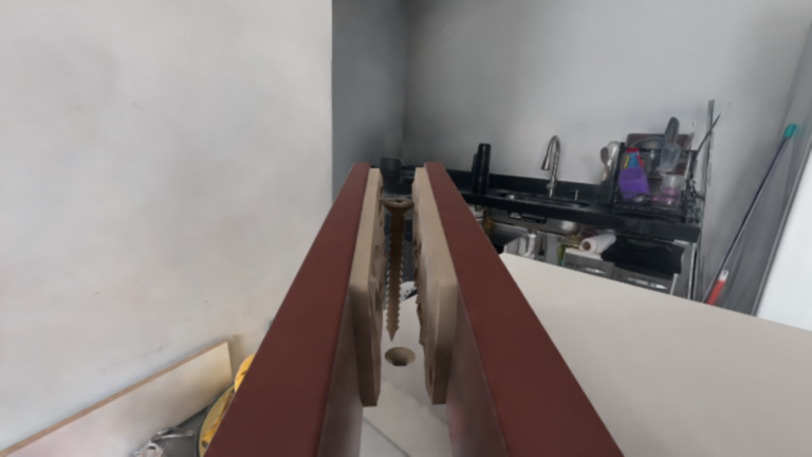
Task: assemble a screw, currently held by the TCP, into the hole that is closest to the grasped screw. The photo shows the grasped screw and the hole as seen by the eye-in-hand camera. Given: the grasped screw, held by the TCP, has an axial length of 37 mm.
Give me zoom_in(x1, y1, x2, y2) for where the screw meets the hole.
zoom_in(310, 220, 490, 400)
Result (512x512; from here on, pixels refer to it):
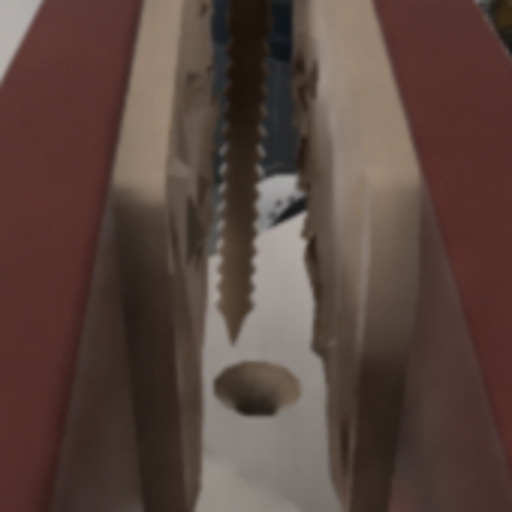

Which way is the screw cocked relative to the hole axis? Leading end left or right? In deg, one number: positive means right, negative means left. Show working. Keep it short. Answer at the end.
Leading end at (232, 348)
30 mm back along its center line: (248, 29)
If it were straight, that would be at (248, 18)
The difference has a component of 1.4 px right
At about 12.68 px/mm, that's 1.4 / 12.68 = 0.1 mm
Its upper end leans asin(0.1 / 30) = 0° that way
=> 0

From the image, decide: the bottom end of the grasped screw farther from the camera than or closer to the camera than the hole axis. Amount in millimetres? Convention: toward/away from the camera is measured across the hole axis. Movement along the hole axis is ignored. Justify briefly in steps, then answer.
Leading end at (232, 348), hole at (257, 387)
Gap along the axis ≈ 2.6 mm
Pushed straight in, it lands at (231, 374)
Its miss has a component of 11.9 px farther from the camera
Scale that way ≈ 7.08 px/mm
Offset = 11.9 / 7.08 = 1.7 mm
=> 1.7 mm farther

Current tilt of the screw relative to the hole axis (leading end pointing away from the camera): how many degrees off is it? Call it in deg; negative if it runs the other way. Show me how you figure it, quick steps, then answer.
If it were straight, the screw would be seen about 56° from end-on
It's seen about 51° from end-on
Its upper end leans 56 - 51 = 5° closer to the camera, so its leading end points farther from the camera
=> 5
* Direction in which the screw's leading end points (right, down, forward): [-0.06, 0.94, 0.33]
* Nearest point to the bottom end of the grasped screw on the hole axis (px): (258, 361)
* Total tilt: 6°
